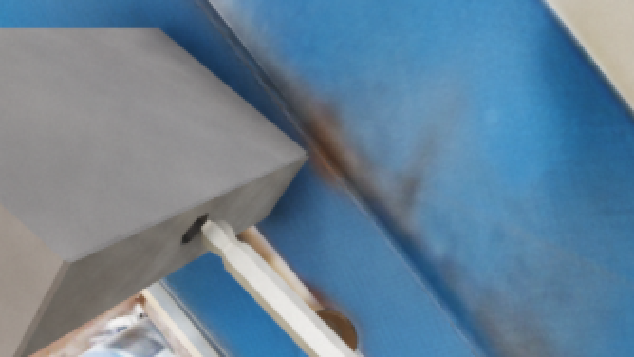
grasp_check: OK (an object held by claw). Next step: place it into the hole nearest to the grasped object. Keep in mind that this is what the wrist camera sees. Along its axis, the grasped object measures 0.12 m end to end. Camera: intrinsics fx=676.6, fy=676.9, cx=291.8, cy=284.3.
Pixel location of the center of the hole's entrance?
x=194, y=229

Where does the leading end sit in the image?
x=207, y=225

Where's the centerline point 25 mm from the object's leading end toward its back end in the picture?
x=309, y=331

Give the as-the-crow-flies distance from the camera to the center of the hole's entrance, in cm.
11.3 cm

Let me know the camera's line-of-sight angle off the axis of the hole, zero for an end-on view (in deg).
76 degrees

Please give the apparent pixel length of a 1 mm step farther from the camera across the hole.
1.5

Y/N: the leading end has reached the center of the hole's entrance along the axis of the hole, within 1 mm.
yes

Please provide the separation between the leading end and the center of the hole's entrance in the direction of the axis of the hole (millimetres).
0.5 mm

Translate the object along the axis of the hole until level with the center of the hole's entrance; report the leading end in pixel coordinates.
x=205, y=223

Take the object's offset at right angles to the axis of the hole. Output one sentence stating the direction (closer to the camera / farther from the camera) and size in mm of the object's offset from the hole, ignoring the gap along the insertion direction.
The object is 2.8 mm farther from the camera.

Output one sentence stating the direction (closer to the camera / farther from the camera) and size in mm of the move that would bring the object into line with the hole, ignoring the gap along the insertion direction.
Move it 2.8 mm closer to the camera.

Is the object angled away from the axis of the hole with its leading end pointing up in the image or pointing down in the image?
up

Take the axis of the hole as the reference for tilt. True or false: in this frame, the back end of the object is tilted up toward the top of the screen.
False

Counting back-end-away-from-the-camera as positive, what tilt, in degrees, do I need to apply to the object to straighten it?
7 degrees
